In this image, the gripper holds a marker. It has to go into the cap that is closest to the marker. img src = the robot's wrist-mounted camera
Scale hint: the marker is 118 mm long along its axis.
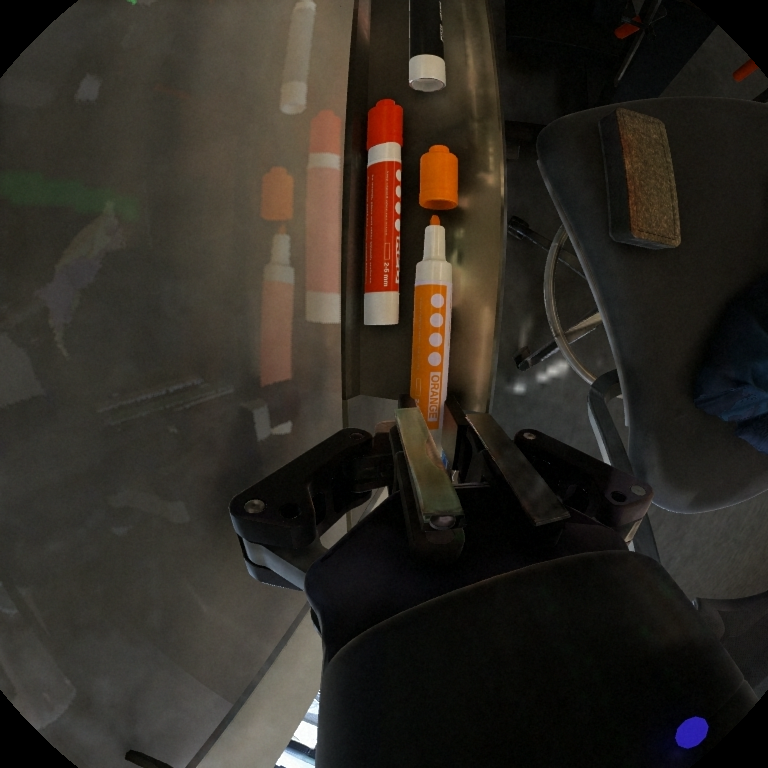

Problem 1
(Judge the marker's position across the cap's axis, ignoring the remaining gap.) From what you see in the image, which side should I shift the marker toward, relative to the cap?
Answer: The right

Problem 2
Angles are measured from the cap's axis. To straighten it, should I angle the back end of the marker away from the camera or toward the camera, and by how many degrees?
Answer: Away from the camera, 6 degrees

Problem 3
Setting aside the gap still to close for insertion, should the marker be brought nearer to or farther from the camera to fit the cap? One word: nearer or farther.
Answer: nearer
